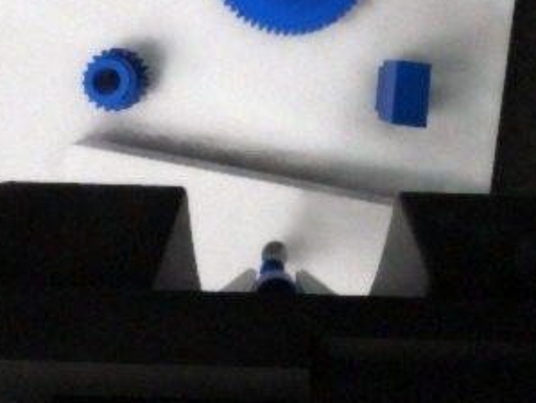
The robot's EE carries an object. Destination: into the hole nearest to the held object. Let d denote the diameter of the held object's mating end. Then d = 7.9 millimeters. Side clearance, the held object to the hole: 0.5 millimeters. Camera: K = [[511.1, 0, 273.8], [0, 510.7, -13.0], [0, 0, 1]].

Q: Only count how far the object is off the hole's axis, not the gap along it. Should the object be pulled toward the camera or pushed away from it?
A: pulled
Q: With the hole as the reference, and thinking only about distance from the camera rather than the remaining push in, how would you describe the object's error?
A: Further from the camera than the target
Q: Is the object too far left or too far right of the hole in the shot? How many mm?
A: Left, 2 mm
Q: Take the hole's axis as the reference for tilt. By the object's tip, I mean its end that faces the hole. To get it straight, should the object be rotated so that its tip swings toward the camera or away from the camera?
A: Toward the camera
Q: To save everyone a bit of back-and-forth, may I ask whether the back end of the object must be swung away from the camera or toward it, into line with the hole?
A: Away
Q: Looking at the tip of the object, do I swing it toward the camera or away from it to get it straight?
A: Toward
